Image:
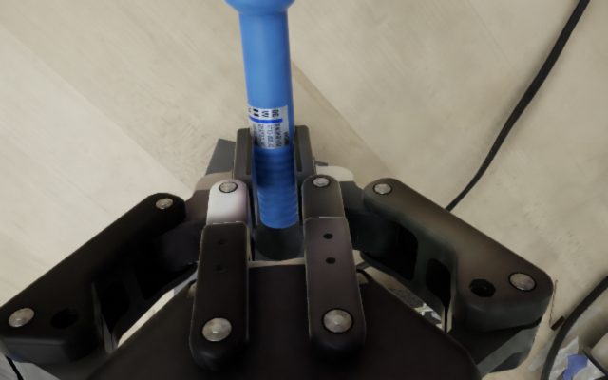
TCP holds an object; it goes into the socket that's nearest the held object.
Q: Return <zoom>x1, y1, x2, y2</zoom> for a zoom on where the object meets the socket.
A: <zoom>150, 60, 400, 310</zoom>
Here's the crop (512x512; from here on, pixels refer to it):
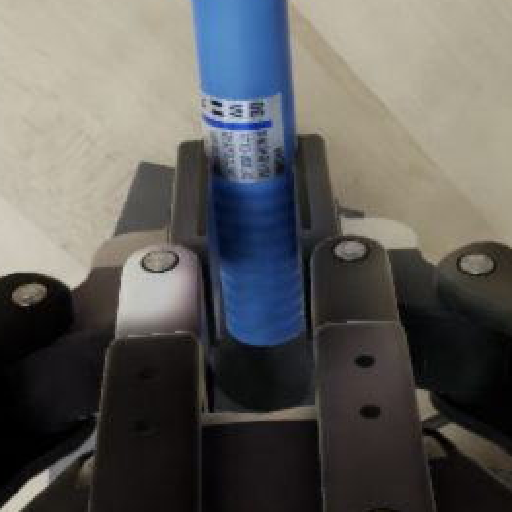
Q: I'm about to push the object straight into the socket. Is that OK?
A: No. Swing the object's back end 16° right and 9° to the near side, pivoting on its leading end. Move the object 1.9 mm right and 7.7 mm to the near side. Then guide it straight in.
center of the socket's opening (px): (263, 368)
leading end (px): (266, 321)
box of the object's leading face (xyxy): [226, 297, 306, 346]
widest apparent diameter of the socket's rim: 106 px
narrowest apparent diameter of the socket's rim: 82 px
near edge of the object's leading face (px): (257, 346)
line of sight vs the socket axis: 40°
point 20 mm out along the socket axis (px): (281, 303)
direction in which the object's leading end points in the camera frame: [0.04, 0.83, 0.56]
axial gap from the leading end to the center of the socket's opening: 5.6 mm
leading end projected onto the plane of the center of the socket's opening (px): (261, 339)
